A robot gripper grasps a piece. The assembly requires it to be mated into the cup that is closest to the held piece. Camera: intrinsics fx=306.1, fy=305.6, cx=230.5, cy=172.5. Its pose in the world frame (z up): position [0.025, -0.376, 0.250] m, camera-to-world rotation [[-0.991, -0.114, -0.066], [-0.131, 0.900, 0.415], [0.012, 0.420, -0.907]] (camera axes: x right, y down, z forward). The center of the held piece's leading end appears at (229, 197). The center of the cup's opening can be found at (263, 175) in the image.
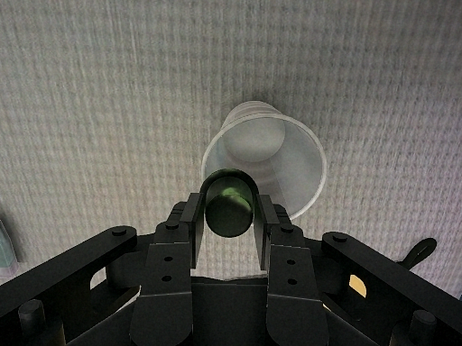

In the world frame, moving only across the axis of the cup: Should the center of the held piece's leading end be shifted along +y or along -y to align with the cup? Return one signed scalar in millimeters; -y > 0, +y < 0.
12.2
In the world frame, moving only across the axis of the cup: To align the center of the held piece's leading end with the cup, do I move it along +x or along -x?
-x
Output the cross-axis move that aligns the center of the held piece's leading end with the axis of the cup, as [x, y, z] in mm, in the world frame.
[-18.8, -12.2, 0.0]
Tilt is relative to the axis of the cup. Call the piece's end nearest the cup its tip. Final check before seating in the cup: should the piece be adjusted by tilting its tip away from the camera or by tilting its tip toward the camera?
It should be adjusted by tilting its tip 9.6° toward the camera.
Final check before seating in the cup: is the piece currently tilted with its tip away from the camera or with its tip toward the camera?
It is tilted with its tip 9.6° away from the camera.
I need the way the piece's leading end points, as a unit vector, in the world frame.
[-0.03, 0.17, -0.99]
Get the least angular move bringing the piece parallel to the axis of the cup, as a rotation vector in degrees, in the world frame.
[-10, -2, 0]
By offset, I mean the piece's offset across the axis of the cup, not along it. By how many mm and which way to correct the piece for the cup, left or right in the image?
21.4 mm right
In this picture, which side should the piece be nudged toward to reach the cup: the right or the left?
It should be nudged toward the right.
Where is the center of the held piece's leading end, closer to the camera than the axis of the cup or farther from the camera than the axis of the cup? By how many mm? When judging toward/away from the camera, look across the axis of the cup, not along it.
6.8 mm farther
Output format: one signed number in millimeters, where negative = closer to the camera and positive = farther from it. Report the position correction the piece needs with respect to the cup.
-6.8
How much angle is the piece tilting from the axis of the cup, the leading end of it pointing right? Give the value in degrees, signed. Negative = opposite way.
-1.0
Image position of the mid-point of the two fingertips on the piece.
(229, 216)
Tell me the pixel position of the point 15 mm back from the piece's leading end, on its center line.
(229, 206)
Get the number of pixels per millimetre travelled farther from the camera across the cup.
1.5
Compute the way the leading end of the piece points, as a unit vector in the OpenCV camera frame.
[-0.01, -0.26, 0.96]
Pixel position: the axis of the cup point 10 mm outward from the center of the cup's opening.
(265, 183)
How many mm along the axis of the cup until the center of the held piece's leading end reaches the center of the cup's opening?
8.4 mm
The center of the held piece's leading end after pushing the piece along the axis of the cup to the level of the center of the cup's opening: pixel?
(229, 190)
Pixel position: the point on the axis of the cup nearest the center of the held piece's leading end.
(265, 181)
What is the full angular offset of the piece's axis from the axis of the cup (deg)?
9.7
